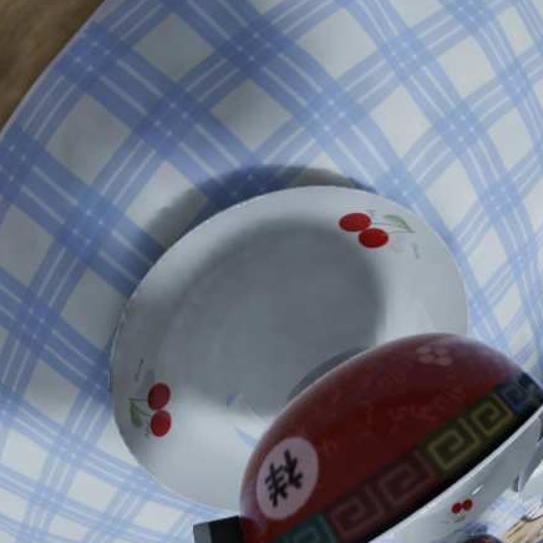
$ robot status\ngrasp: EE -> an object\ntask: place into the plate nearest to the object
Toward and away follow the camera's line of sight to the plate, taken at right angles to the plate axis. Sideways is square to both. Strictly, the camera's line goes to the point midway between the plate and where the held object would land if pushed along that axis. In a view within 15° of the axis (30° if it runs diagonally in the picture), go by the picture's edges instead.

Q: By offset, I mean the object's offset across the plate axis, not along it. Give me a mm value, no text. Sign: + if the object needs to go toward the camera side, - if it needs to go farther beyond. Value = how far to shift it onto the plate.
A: -23.2
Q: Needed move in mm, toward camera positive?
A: -23.2 mm
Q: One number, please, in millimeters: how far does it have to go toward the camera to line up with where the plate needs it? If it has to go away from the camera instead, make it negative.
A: -23.2 mm
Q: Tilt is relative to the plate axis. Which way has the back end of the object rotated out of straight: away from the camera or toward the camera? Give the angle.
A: Away from the camera, 25°
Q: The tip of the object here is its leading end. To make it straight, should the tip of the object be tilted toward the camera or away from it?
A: The tip should be tilted 25° away from the camera.
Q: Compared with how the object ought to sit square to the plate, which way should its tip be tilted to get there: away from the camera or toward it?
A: Away from the camera
